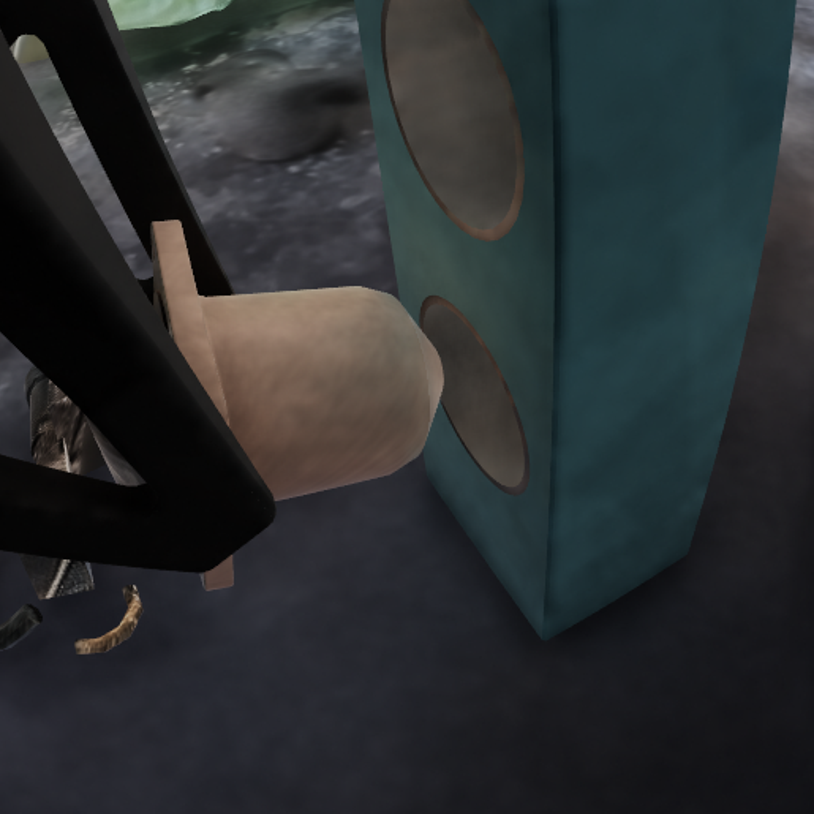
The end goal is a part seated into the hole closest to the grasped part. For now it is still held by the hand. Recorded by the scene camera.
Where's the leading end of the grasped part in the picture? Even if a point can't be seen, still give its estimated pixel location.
[431, 370]
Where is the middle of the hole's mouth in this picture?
[470, 397]
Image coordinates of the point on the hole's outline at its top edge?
[429, 306]
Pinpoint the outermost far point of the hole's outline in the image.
[444, 406]
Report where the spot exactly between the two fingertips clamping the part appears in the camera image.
[225, 421]
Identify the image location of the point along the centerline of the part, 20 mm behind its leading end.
[313, 389]
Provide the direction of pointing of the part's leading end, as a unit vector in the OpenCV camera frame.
[0.93, -0.09, 0.37]
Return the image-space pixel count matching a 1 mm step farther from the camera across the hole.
1.8
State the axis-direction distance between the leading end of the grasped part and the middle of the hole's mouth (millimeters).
4.2
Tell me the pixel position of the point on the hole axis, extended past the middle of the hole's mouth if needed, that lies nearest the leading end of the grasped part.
[448, 407]
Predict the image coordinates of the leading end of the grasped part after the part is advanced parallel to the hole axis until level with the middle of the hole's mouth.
[454, 360]
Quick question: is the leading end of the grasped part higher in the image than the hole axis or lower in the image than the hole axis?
Higher
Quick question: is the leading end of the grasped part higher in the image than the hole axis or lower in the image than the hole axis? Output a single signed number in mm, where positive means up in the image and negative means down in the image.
6.6
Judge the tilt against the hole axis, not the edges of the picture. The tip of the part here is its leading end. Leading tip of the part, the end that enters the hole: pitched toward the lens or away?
Away
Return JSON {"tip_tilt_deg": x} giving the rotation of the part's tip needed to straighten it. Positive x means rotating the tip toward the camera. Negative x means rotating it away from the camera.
{"tip_tilt_deg": 8}
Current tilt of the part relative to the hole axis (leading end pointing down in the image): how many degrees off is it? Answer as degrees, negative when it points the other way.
13
